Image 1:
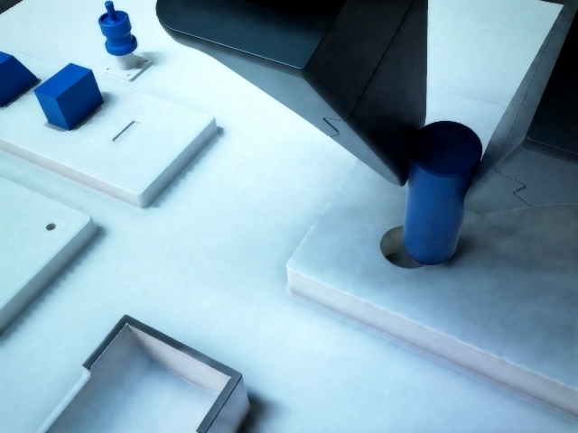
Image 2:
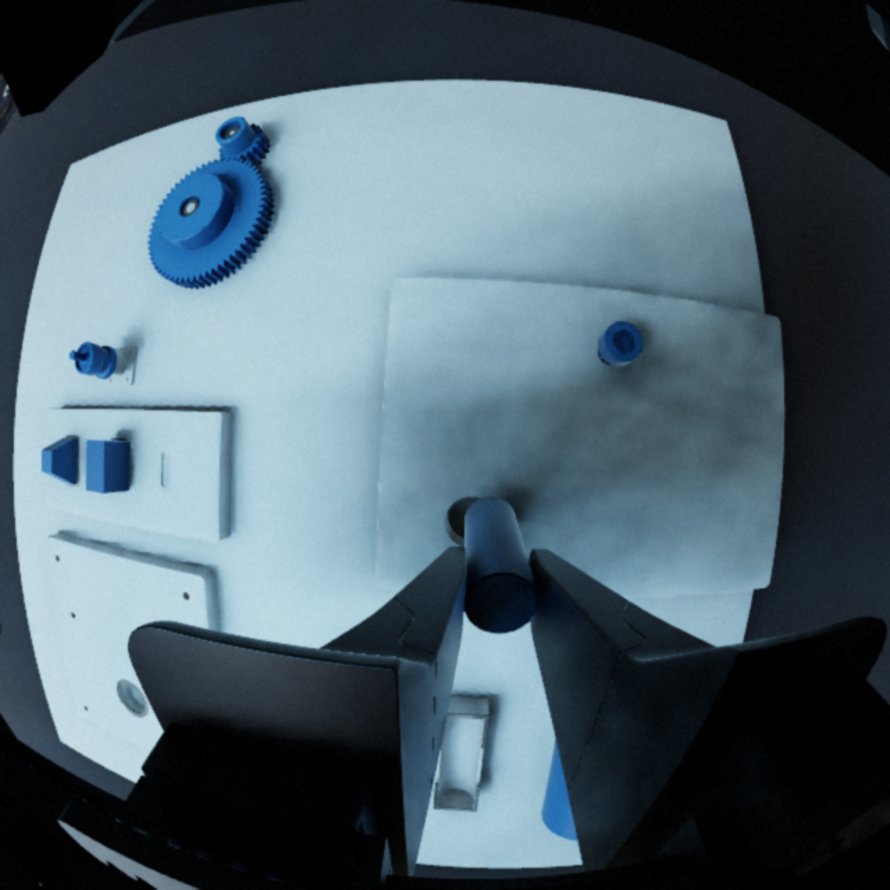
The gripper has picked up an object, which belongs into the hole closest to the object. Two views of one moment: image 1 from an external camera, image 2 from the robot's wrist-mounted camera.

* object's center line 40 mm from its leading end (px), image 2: [498, 584]

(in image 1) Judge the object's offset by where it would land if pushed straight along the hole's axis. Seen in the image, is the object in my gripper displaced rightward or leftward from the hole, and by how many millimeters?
Rightward, 6.1 mm

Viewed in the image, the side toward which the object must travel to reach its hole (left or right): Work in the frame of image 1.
Left
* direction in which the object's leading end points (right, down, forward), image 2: [0.04, -0.22, 0.98]
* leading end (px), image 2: [490, 520]

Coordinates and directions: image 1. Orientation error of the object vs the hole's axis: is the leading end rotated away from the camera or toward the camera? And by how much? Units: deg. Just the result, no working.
away, 13°
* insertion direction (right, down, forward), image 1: [0.05, 0.66, 0.75]
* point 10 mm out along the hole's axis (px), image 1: [411, 225]
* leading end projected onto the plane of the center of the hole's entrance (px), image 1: [427, 249]
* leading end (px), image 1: [429, 241]
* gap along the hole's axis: 3.5 mm
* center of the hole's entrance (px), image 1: [407, 246]
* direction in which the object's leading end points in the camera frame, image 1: [0.13, 0.48, 0.87]
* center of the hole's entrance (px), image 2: [471, 522]
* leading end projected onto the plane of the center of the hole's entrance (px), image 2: [489, 518]

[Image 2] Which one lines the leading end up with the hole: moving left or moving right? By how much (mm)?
left, 5.9 mm
